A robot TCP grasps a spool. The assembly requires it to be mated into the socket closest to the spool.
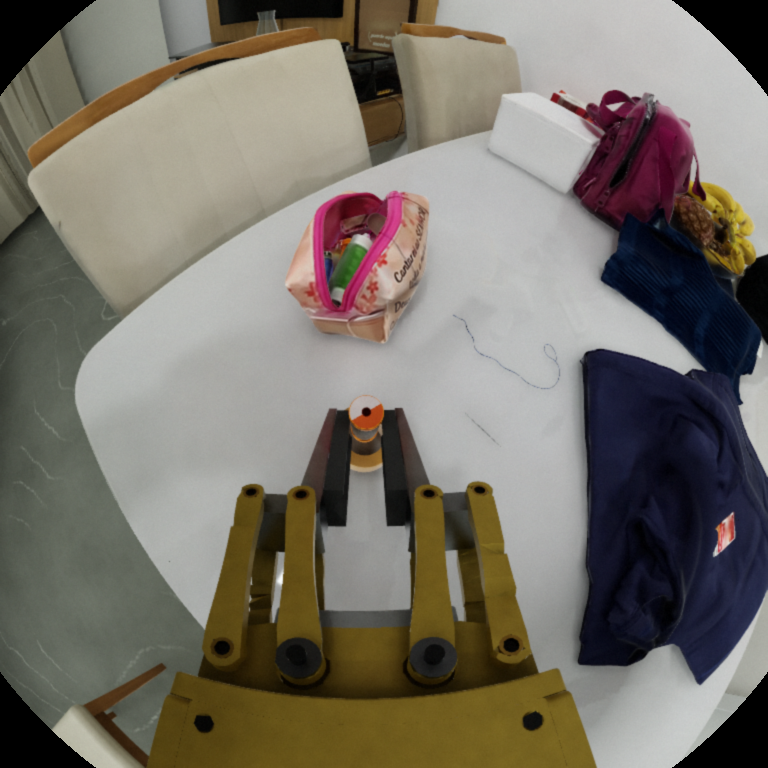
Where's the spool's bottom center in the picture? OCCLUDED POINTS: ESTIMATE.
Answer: (364, 429)

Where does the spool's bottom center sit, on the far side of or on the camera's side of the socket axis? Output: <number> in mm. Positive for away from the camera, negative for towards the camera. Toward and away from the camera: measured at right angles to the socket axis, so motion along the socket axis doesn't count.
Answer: 2.7

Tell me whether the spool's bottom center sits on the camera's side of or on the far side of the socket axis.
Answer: Far side

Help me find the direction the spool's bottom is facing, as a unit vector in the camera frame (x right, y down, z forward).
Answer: [-0.07, 0.28, 0.96]

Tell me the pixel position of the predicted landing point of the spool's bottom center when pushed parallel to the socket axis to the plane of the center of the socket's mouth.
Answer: (364, 431)

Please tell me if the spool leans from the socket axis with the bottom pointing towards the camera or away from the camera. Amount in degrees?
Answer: Away, 7°

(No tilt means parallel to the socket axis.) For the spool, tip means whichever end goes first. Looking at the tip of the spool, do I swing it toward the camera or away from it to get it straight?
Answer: Toward

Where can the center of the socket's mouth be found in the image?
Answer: (364, 434)

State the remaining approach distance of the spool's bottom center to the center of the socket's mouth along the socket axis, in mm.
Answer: Can't tell exactly when looking along the axis: probably 0 to 9 mm. A side view would settle it.
